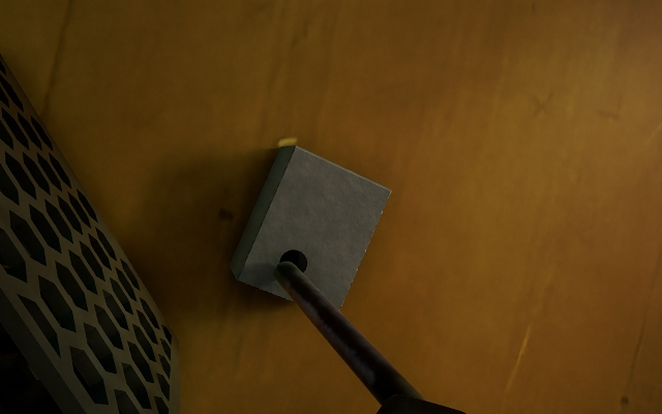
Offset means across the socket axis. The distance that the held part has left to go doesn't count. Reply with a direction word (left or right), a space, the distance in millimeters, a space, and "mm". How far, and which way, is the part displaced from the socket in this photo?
left 4.6 mm
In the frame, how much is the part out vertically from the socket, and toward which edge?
1.8 mm, toward the bottom edge
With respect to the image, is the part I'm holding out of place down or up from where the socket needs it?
down
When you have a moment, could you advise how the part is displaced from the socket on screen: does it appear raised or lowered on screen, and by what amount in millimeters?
Lowered, 1.8 mm
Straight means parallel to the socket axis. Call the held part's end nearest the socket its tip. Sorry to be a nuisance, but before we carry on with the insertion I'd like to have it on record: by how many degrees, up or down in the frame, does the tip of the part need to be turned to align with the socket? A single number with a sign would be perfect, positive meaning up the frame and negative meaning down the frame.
-10°
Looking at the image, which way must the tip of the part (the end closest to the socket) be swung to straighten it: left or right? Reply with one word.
right
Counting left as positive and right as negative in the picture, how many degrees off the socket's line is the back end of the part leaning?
-8°
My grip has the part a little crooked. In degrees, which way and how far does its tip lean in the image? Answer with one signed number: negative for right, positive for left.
8°
